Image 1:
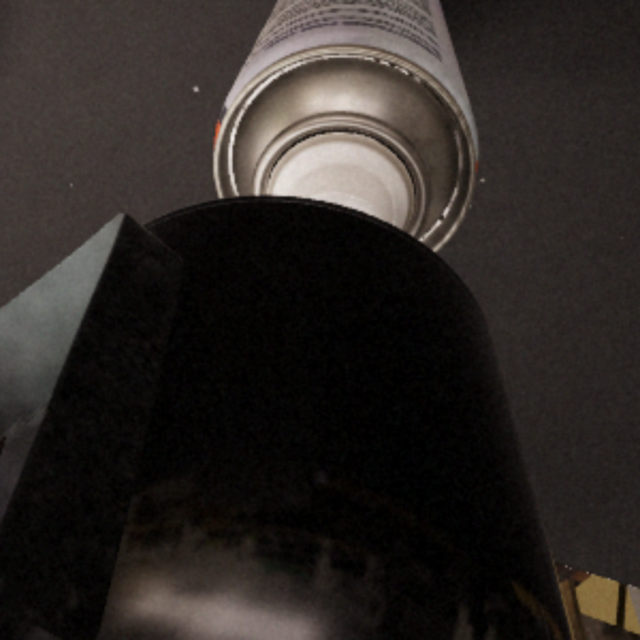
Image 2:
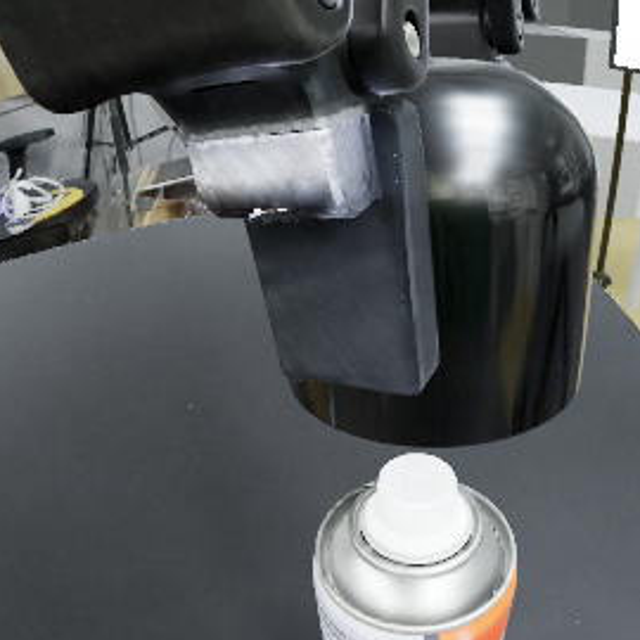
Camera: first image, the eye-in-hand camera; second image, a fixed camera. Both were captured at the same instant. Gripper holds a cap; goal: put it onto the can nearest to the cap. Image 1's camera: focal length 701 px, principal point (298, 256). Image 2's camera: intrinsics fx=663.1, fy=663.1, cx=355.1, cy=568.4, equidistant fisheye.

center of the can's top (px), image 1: (335, 241)
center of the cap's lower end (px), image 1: (275, 387)
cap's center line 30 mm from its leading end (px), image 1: (251, 628)
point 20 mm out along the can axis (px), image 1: (328, 315)
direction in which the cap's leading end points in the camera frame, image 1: [0.04, -0.54, 0.84]
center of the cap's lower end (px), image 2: (434, 357)
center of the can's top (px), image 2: (417, 477)
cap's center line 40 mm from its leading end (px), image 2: (427, 139)
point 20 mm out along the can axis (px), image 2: (418, 406)
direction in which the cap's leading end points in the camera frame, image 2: [0.08, 0.65, 0.76]
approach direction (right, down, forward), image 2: [0.05, 0.61, 0.79]
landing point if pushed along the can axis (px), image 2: (428, 493)
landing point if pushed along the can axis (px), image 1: (302, 237)

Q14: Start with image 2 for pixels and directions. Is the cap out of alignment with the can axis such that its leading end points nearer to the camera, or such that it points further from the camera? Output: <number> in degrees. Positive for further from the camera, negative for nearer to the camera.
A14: -3

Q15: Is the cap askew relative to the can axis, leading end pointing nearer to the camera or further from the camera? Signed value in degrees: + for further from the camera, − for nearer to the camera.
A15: -3

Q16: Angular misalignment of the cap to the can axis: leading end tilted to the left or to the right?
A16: right

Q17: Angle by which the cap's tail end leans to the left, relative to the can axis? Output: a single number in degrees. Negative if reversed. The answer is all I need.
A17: +2

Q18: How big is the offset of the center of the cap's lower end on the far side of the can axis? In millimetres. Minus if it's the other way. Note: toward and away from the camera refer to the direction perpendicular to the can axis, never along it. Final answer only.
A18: -4.8

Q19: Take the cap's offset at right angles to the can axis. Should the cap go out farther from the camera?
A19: Yes

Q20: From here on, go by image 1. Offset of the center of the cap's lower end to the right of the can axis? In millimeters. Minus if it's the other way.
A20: -5.5

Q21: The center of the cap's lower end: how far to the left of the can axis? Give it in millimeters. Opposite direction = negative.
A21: +5.5
